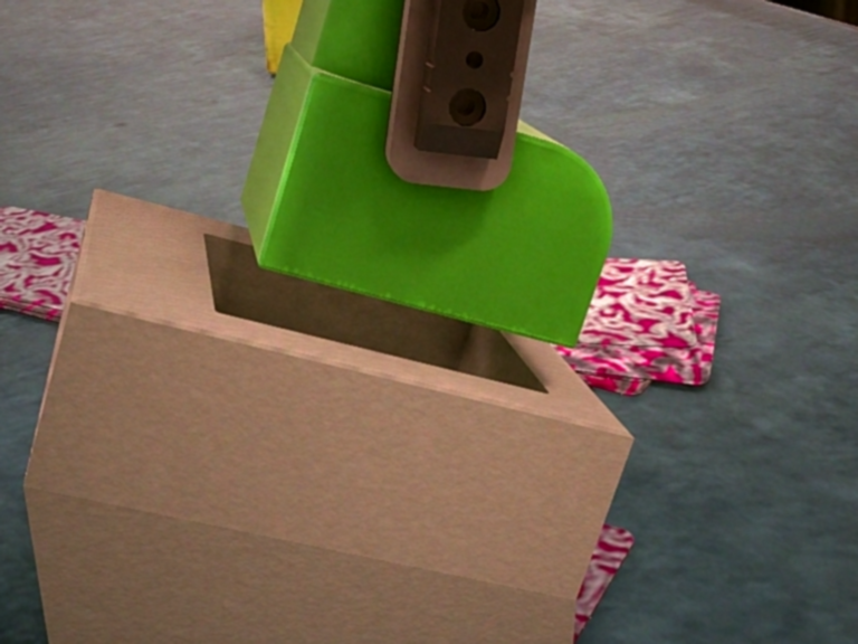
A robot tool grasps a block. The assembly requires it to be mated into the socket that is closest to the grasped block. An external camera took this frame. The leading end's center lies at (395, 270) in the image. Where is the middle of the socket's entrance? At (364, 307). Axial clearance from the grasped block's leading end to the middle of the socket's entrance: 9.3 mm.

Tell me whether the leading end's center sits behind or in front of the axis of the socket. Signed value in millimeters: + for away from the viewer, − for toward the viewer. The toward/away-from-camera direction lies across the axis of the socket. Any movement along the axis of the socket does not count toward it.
0.6
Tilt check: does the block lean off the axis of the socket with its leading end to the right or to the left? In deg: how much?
0°
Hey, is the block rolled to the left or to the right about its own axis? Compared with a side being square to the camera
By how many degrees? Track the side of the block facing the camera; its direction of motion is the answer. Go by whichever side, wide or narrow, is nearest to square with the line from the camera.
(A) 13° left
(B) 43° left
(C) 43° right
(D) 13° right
D
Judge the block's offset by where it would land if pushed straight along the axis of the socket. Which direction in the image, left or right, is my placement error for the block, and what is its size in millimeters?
Right, 3.9 mm
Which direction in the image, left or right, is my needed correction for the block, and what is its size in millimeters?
Left, 3.9 mm
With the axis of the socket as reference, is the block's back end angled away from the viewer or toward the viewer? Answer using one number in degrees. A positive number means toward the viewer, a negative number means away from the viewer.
0
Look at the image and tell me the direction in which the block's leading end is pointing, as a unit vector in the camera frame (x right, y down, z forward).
[-0.30, 0.93, 0.22]
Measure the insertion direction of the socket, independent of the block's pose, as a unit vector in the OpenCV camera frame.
[-0.30, 0.93, 0.22]
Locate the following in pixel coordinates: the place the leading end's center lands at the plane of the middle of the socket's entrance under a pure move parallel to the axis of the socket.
(382, 312)
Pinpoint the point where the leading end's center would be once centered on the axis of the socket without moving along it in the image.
(377, 265)
